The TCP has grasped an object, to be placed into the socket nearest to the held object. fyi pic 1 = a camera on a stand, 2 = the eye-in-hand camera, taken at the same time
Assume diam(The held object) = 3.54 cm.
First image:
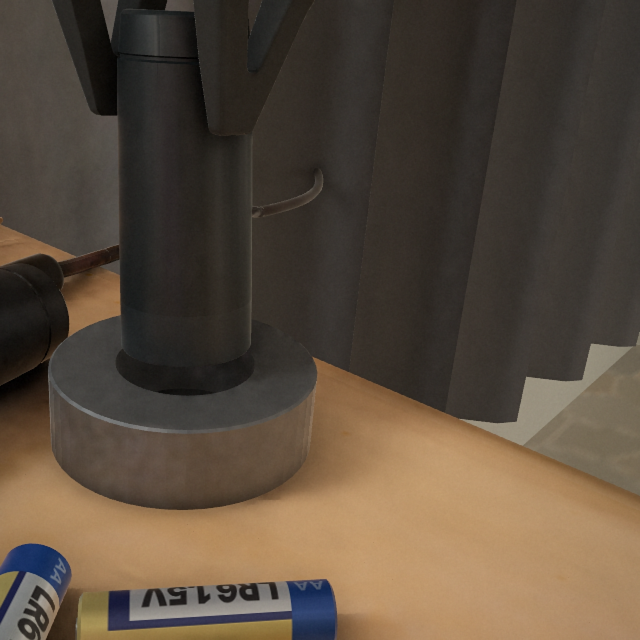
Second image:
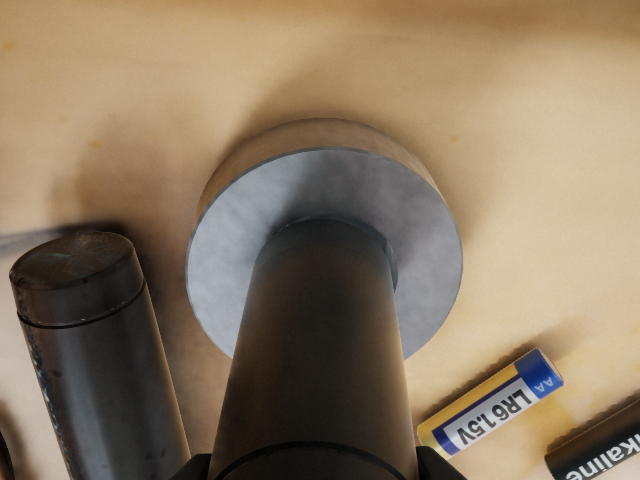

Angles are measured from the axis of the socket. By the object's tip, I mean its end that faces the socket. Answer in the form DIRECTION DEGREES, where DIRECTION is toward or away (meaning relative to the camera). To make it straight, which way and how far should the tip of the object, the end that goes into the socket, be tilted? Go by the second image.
toward 4
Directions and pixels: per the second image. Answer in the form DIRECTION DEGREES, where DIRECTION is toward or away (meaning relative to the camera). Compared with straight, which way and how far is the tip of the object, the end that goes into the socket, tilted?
away 4
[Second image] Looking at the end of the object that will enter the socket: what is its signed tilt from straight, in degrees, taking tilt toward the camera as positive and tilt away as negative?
-4°
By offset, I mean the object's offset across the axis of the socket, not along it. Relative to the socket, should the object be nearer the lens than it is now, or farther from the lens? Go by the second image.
Farther
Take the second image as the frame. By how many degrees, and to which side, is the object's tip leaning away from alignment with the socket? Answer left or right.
5 degrees, right
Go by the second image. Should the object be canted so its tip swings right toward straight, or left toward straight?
Left
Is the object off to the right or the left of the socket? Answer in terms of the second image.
It's off to the left.
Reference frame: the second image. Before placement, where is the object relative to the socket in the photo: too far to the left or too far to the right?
It's too far to the left.
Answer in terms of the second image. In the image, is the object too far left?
Yes
